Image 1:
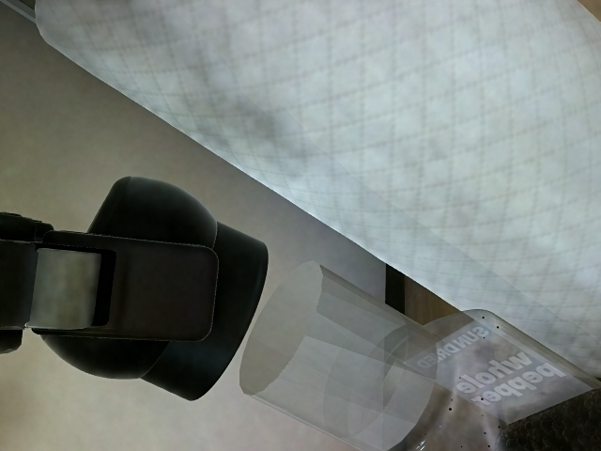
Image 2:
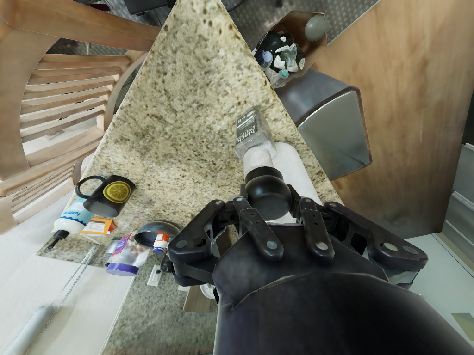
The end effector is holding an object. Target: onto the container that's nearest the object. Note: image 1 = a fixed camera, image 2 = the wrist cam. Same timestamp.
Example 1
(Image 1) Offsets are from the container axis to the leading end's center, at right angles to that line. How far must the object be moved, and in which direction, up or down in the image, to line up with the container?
5.4 mm up

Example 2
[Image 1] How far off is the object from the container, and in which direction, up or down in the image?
5.4 mm down

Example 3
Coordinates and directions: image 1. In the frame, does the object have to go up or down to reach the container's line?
It has to go up in the frame.

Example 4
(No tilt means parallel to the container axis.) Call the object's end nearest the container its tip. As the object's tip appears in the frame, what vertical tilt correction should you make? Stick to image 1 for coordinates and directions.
Tip tilted down

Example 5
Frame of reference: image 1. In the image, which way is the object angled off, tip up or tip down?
Tip up

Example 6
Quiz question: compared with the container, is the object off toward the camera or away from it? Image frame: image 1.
Away from it
